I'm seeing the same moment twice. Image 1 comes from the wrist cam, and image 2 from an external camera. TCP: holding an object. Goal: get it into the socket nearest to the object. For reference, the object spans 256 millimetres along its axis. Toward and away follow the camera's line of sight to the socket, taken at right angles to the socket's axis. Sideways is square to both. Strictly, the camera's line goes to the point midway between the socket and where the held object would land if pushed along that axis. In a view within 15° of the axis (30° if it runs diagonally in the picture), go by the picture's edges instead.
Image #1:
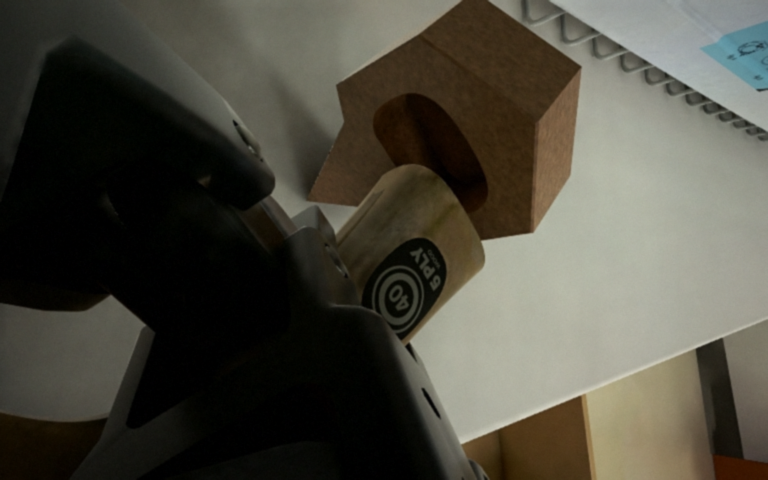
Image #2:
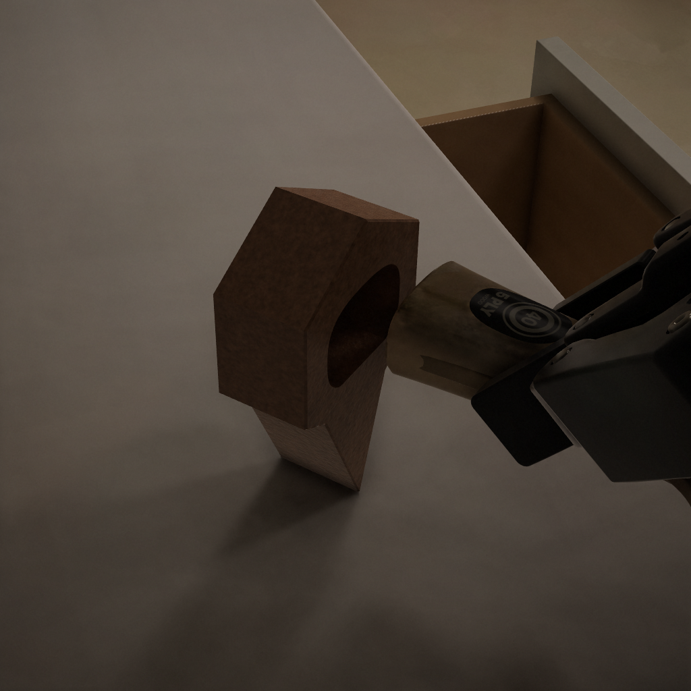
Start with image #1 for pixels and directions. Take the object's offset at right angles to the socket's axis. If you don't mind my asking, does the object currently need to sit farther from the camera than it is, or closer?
closer
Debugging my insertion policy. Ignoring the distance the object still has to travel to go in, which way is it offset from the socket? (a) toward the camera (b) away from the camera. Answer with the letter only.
b
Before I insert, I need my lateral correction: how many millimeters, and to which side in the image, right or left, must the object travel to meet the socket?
11.3 mm, left
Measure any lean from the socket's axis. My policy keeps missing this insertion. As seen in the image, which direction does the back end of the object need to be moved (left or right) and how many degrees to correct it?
Right, 3.3 degrees
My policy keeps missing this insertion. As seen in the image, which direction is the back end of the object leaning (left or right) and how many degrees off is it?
Left, 3.3 degrees
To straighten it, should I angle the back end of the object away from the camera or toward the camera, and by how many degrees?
Away from the camera, 1.9 degrees
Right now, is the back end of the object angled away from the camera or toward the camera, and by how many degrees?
Toward the camera, 1.9 degrees
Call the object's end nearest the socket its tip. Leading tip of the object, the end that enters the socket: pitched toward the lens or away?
Away
